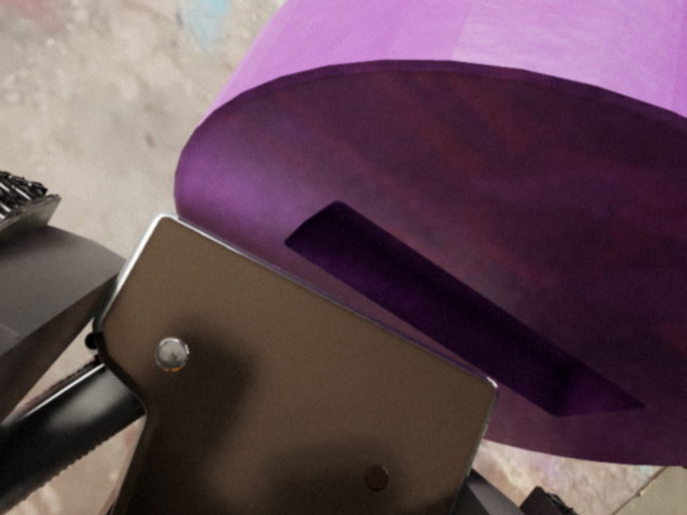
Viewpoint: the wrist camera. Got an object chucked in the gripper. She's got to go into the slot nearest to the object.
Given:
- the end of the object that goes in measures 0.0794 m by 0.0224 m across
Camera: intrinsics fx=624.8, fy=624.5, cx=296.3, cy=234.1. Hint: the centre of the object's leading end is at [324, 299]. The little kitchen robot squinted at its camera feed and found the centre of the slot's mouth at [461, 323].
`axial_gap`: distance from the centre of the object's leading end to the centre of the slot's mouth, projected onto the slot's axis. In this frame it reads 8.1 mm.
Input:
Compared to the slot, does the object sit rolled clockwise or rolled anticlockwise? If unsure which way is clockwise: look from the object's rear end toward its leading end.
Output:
anticlockwise

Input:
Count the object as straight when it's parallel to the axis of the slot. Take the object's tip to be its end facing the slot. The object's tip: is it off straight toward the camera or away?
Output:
Toward, by 9°.

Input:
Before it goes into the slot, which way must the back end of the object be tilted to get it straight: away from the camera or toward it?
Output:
The back end must be tilted 9° toward the camera.

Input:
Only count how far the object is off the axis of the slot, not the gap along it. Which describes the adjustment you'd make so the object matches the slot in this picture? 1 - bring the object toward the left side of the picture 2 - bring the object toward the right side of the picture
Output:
2

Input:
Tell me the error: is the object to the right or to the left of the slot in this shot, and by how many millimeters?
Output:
To the left, 29.0 millimeters

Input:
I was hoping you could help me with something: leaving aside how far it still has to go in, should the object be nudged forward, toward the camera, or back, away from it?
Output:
back

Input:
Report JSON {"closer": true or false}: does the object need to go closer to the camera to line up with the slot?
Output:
{"closer": false}
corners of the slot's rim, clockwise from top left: [279, 241], [335, 197], [649, 407], [555, 417]
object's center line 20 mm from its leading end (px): [287, 386]
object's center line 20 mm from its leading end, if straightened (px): [288, 382]
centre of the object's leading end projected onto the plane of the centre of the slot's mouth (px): [337, 268]
